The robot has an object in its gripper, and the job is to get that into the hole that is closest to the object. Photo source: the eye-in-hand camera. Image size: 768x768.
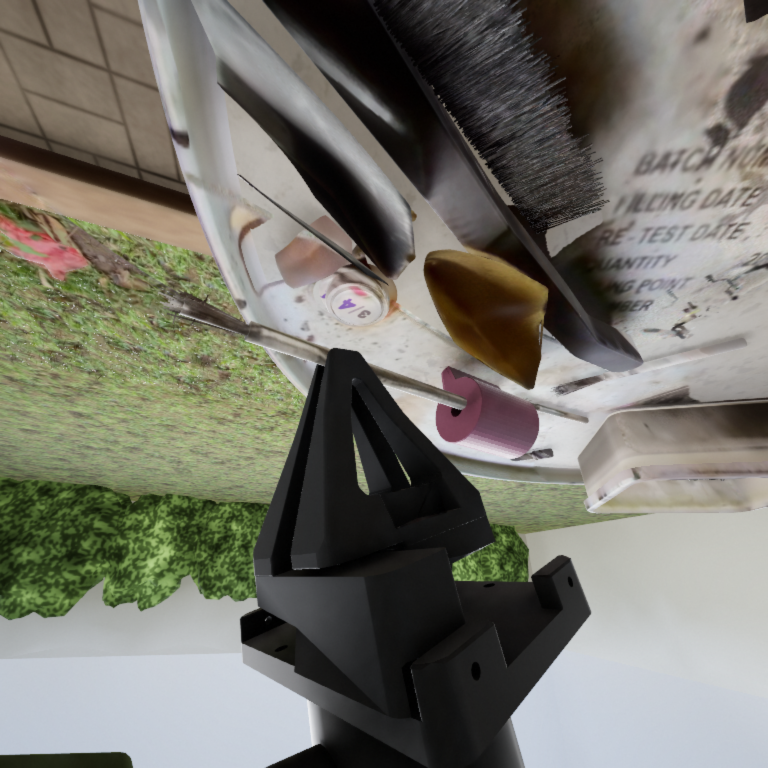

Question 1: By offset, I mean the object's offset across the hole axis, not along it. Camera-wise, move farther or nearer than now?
Farther
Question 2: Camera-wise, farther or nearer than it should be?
Nearer
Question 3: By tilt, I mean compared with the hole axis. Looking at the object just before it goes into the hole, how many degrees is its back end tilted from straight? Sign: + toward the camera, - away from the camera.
+11°
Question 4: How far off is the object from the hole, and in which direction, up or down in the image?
4.2 mm up
